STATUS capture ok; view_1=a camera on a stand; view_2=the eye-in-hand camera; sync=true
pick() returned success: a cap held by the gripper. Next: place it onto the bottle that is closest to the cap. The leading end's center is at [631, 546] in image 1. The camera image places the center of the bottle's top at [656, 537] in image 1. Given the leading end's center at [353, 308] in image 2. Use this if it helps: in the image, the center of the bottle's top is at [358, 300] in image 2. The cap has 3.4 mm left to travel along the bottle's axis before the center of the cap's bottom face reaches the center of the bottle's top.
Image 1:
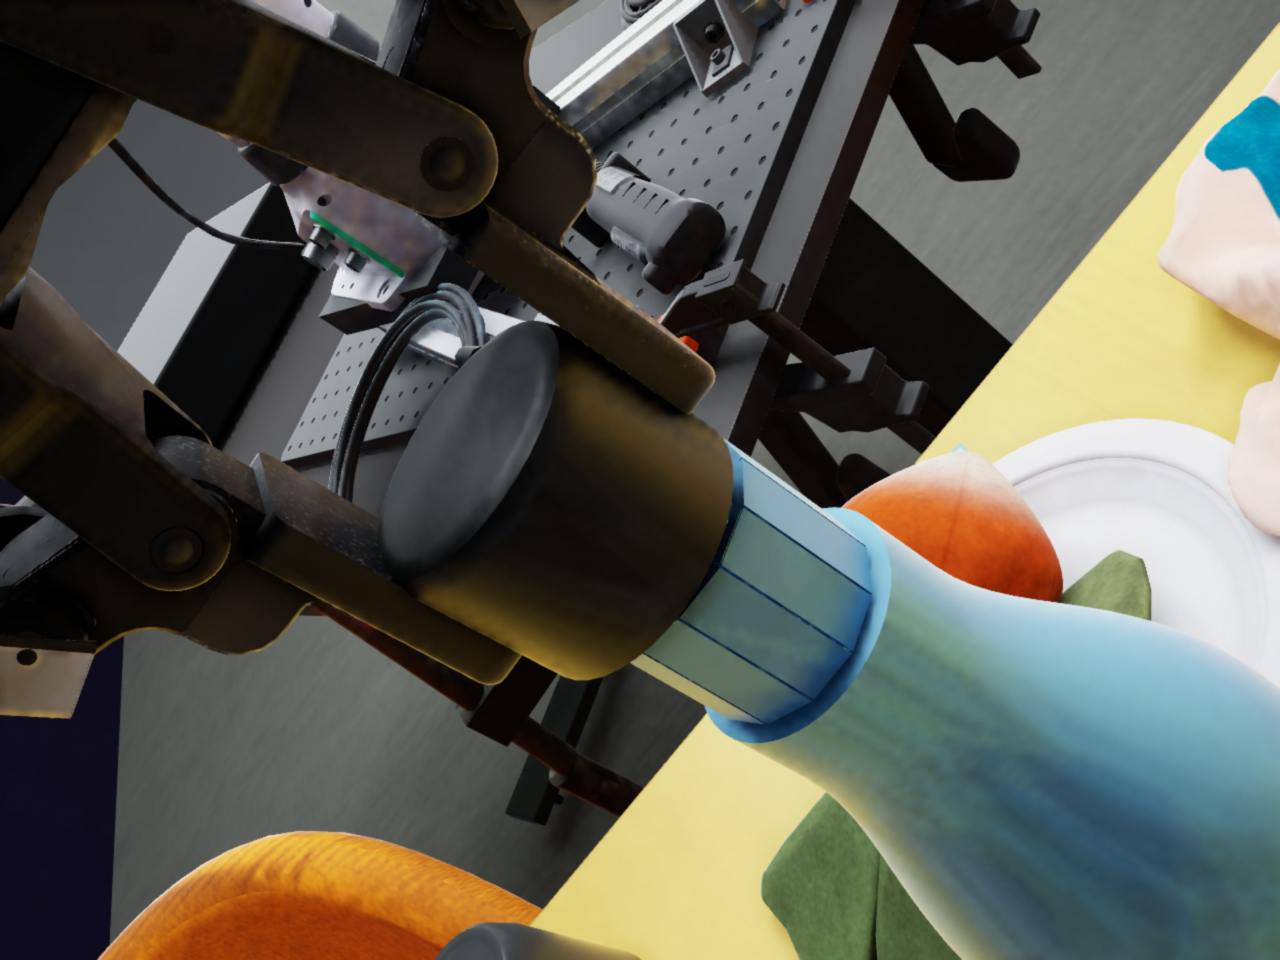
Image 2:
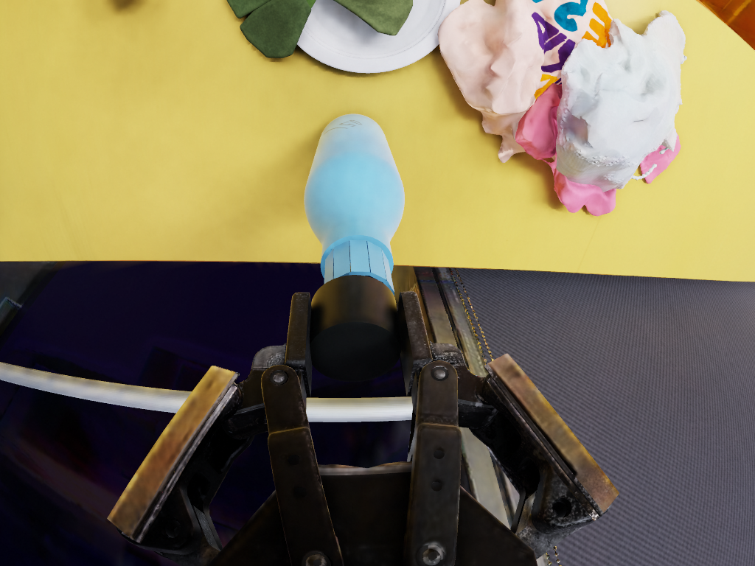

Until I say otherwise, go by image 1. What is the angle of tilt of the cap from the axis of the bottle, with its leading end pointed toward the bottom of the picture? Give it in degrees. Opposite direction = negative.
0
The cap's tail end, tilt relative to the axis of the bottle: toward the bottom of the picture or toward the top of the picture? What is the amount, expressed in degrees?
0°
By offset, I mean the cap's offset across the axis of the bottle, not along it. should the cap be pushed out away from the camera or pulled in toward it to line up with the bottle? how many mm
pushed out away from the camera, 1 mm
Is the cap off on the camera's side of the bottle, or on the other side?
the camera's side
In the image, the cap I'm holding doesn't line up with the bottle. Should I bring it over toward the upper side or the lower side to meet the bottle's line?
upper
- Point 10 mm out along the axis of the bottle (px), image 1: [600, 501]
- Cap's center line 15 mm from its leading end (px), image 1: [543, 492]
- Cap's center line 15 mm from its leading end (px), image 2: [354, 333]
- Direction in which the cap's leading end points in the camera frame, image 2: [-0.08, -0.62, 0.78]
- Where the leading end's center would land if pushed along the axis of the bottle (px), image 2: [353, 303]
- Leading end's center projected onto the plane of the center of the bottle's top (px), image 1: [650, 558]
